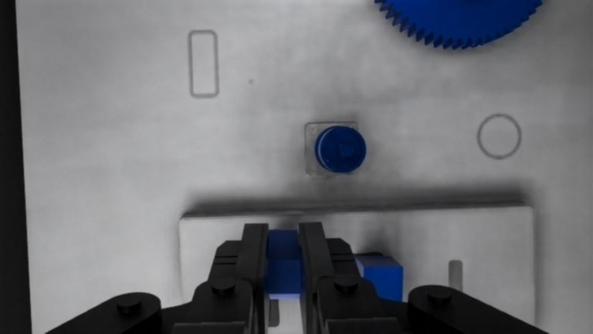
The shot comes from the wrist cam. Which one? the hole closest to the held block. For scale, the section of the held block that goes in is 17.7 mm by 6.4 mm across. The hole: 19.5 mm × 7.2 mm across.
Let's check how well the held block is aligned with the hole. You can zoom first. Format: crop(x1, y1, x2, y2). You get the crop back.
crop(180, 134, 380, 334)
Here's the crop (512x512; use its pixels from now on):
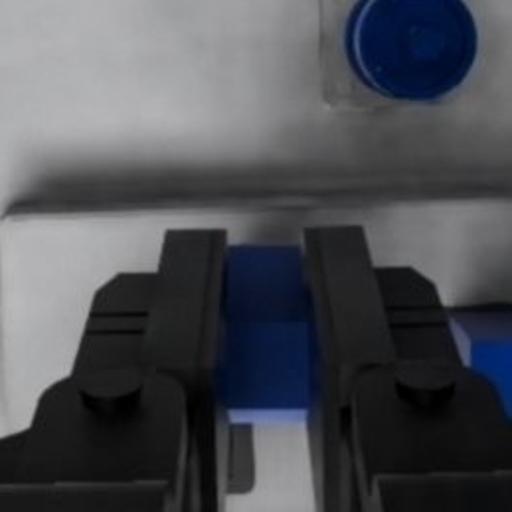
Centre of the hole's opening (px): x=202, y=403
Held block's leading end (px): x=264, y=313
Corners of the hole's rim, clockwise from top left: x=172, y=327, x=229, y=325, x=233, y=478, x=176, y=481
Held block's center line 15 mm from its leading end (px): x=266, y=342
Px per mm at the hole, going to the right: 8.0
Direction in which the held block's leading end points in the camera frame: [-0.03, -0.05, 1.00]
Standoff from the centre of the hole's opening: 2.5 mm
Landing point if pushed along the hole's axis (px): x=264, y=309
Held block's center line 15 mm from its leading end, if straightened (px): x=269, y=341
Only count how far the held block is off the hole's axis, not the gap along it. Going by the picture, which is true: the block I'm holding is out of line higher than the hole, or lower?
higher
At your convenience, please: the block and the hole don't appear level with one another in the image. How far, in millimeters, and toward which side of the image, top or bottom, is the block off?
Toward the top, 11.8 mm
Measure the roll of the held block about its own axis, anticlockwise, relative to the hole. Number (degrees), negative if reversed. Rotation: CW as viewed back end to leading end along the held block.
-1
